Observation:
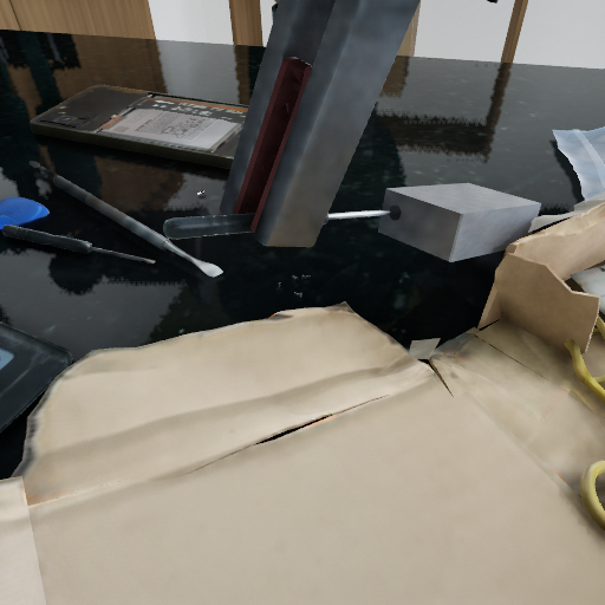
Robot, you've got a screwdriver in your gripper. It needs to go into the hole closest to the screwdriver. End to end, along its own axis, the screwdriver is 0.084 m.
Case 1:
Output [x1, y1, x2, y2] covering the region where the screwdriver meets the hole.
[310, 150, 440, 280]
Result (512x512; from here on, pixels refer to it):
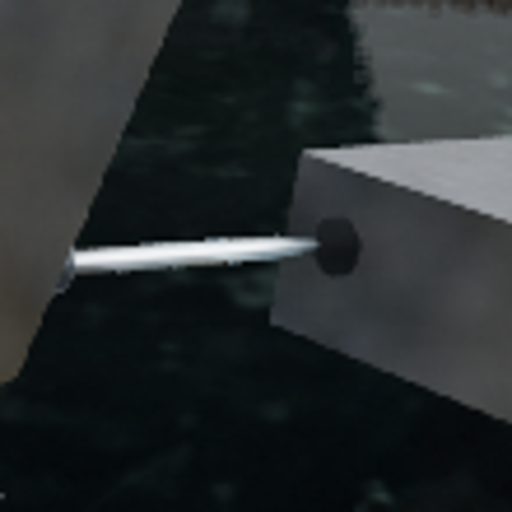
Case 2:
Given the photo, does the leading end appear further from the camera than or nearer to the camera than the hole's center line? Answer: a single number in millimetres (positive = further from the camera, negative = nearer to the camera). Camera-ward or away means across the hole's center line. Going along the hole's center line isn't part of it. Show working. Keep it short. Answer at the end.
Leading end at [314, 244], hole at [336, 246]
Gap along the axis ≈ 3.1 mm
Pushed straight in, it lands at [338, 241]
Its miss has a component of 2.6 px nearer to the camera
Scale that way ≈ 8.91 px/mm
Offset = 2.6 / 8.91 = 0.3 mm
Answer: -0.3
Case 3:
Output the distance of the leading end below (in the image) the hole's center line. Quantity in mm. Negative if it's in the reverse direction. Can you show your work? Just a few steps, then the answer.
Leading end at [314, 244], hole at [336, 246]
Gap along the axis ≈ 3.1 mm
Pushed straight in, it lands at [338, 241]
Its miss has a component of 4.6 px toward the top of the picture
Scale that way ≈ 11.69 px/mm
Offset = 4.6 / 11.69 = 0.4 mm
Answer: -0.4
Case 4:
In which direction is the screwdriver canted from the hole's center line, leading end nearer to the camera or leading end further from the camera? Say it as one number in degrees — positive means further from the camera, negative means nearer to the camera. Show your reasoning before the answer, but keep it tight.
If it were straight, the screwdriver would be seen about 41° from end-on
It's seen about 36° from end-on
Its back end leans 41 - 36 = 5° nearer to the camera, so its leading end points further from the camera
Answer: 5
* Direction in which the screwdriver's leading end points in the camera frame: [0.71, -0.17, 0.68]
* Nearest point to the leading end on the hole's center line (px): [312, 249]
